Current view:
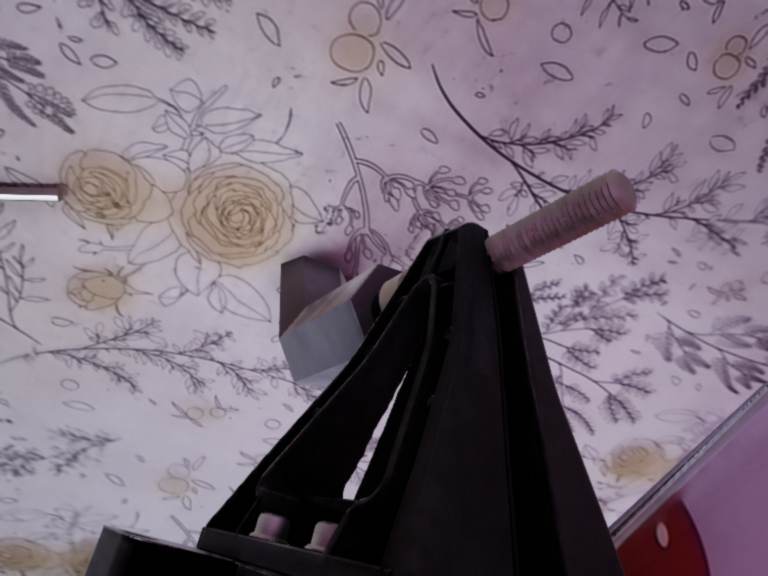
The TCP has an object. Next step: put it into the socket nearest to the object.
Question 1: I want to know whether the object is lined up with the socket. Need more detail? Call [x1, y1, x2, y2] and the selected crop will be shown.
[280, 150, 540, 410]
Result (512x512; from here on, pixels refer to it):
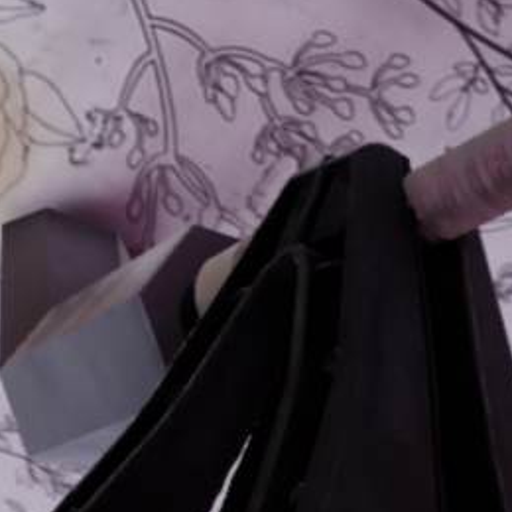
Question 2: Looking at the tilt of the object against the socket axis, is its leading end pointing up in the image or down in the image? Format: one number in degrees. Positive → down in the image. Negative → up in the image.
+1
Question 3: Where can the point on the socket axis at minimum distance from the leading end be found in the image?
(266, 306)
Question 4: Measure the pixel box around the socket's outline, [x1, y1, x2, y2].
[179, 264, 281, 380]
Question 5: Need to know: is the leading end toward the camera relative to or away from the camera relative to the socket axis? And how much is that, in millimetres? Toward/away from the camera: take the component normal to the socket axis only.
Toward, 4.4 mm
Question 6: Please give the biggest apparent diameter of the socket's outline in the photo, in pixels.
120 px
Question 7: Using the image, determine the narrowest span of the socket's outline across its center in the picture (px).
97 px
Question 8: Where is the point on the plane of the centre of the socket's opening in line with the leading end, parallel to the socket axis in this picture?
(200, 323)
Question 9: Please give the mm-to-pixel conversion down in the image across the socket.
7.8
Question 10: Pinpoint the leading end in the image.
(234, 307)
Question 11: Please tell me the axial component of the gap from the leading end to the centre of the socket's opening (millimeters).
8.2 mm
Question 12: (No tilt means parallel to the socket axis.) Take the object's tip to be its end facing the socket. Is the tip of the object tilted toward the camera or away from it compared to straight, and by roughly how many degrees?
Toward the camera, 8°
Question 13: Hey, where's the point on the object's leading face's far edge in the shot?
(269, 291)
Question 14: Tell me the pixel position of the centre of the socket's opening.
(231, 322)
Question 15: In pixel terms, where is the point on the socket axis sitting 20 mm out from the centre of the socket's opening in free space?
(322, 280)
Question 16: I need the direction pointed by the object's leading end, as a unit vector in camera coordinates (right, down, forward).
[-0.60, 0.34, 0.72]
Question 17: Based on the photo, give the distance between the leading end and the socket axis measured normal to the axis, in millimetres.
4.7 mm
